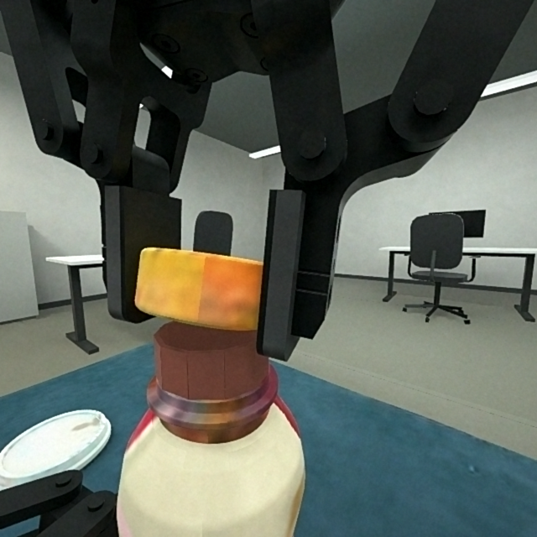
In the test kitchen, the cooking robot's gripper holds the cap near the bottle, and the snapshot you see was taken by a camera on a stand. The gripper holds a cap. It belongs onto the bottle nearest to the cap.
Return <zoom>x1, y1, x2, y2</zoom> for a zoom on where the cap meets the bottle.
<zoom>70, 190, 280, 400</zoom>
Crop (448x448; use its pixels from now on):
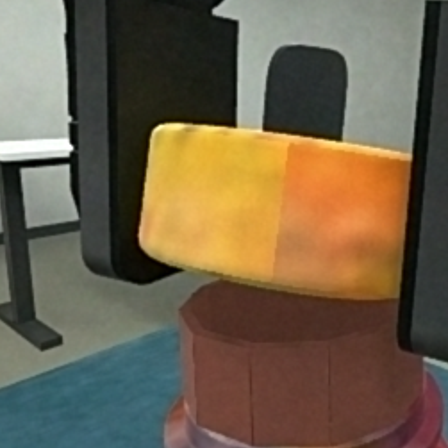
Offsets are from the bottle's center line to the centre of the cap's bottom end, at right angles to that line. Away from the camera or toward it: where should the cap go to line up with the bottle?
Away from it
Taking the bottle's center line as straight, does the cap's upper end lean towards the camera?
No
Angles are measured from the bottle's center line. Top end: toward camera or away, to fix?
toward
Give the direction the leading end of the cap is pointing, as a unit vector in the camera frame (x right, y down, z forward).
[-0.13, 0.99, 0.00]
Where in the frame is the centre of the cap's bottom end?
(300, 264)
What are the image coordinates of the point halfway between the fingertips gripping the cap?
(297, 251)
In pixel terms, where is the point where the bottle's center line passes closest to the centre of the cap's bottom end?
(305, 257)
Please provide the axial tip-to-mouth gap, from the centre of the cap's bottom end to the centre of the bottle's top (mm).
5.2
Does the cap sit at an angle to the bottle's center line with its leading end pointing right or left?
Left
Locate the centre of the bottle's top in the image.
(307, 293)
